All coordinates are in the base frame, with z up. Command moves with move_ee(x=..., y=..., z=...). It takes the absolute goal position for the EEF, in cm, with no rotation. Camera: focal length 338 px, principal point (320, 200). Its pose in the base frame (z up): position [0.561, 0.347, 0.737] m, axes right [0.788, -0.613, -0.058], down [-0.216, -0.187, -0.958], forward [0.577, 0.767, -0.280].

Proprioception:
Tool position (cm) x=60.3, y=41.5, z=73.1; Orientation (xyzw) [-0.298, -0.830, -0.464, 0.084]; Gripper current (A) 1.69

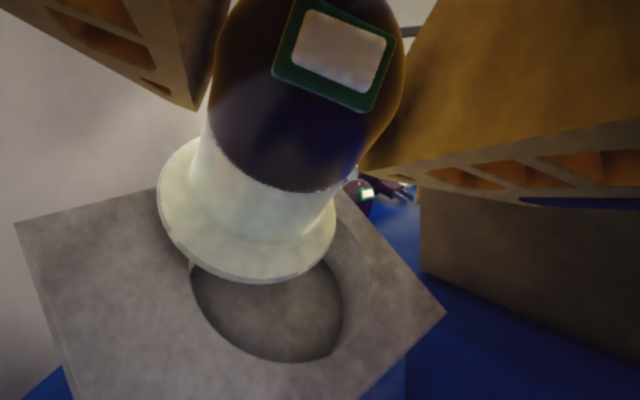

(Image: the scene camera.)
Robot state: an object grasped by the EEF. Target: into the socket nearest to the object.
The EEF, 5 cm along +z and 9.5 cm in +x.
move_ee(x=69.8, y=41.5, z=78.1)
